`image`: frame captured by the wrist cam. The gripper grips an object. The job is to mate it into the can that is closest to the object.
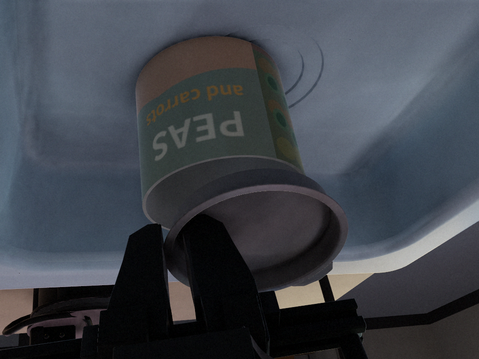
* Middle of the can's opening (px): (226, 200)
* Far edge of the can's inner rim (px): (232, 231)
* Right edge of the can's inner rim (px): (304, 187)
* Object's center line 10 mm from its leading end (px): (257, 246)
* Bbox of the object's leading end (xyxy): [171, 168, 330, 269]
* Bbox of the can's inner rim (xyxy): [145, 156, 303, 234]
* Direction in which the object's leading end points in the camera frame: [-0.15, -0.72, 0.67]
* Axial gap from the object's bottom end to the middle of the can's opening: 12 mm
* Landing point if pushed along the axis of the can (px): (247, 197)
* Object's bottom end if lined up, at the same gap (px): (230, 228)

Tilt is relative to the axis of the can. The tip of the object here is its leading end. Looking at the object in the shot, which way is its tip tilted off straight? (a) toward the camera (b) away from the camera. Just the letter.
b
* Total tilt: 13°
